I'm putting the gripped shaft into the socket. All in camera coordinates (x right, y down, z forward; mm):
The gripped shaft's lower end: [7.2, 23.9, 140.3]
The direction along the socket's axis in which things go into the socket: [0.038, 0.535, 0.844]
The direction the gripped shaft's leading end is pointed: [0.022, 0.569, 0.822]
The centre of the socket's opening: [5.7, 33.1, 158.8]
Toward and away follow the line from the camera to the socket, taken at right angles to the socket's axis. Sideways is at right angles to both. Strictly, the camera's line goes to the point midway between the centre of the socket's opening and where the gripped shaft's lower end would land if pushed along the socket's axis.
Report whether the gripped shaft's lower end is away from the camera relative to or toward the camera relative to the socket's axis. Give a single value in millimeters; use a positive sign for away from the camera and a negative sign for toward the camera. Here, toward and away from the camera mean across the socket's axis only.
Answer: -2.1
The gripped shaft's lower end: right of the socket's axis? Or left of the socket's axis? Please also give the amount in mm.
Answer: right, 2.3 mm
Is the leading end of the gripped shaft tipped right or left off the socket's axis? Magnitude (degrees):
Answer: left, 1°
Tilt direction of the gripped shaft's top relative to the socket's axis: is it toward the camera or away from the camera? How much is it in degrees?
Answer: away, 2°
